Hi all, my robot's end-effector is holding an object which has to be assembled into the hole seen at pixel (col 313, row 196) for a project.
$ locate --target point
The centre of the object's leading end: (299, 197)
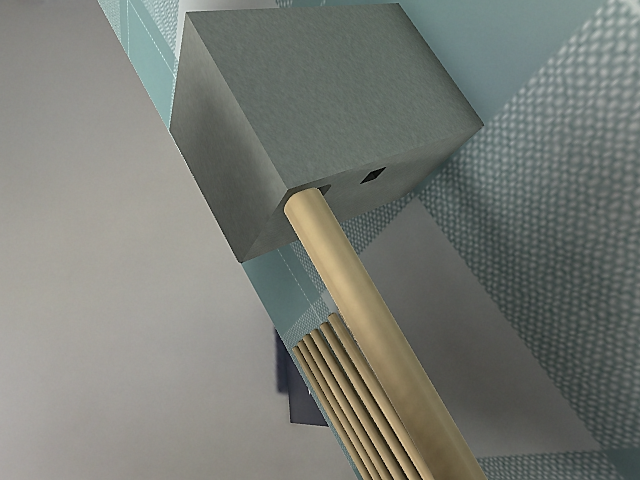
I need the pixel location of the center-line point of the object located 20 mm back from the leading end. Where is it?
(362, 308)
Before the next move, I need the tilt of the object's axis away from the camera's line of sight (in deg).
72 deg
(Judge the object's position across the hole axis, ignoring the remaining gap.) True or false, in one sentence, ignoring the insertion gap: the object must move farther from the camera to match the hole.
True, it must move farther from the camera.
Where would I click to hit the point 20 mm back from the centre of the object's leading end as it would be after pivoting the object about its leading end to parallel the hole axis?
(363, 307)
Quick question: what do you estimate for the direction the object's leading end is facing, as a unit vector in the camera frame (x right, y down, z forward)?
[-0.48, -0.85, 0.20]
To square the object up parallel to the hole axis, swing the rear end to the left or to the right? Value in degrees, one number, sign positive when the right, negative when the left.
0
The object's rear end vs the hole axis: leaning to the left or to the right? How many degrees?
0 deg
